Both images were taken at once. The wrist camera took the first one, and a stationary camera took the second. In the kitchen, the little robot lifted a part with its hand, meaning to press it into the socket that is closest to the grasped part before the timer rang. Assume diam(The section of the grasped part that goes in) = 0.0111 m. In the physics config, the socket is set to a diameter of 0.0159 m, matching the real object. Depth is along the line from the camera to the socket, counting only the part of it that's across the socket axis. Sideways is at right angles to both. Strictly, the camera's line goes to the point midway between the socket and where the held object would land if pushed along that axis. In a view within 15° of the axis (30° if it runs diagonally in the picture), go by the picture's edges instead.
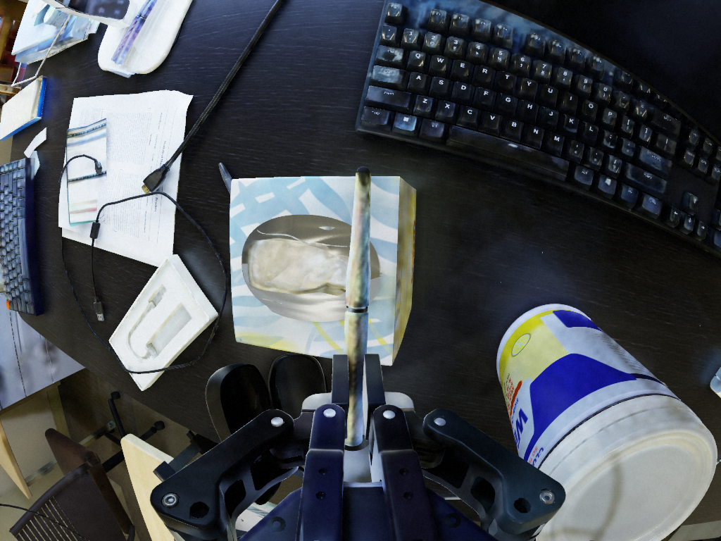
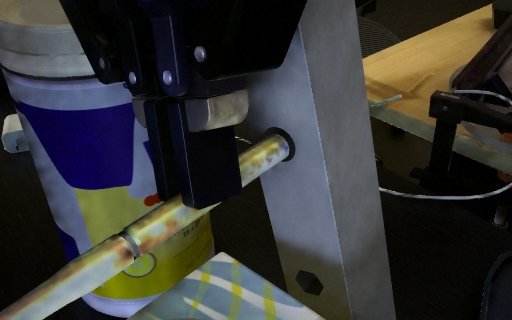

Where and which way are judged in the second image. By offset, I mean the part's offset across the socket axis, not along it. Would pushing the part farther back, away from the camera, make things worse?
No
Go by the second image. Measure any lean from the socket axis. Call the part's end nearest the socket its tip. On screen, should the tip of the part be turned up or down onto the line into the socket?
up
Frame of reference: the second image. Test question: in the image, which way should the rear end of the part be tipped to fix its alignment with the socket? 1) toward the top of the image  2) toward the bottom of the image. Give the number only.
2
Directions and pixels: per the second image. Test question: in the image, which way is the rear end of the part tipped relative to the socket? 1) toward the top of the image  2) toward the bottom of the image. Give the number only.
1
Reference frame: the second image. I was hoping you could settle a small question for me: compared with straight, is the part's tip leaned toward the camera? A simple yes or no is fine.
Yes
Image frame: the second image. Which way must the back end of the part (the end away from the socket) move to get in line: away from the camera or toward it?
Toward it
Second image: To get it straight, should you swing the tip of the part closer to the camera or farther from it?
farther
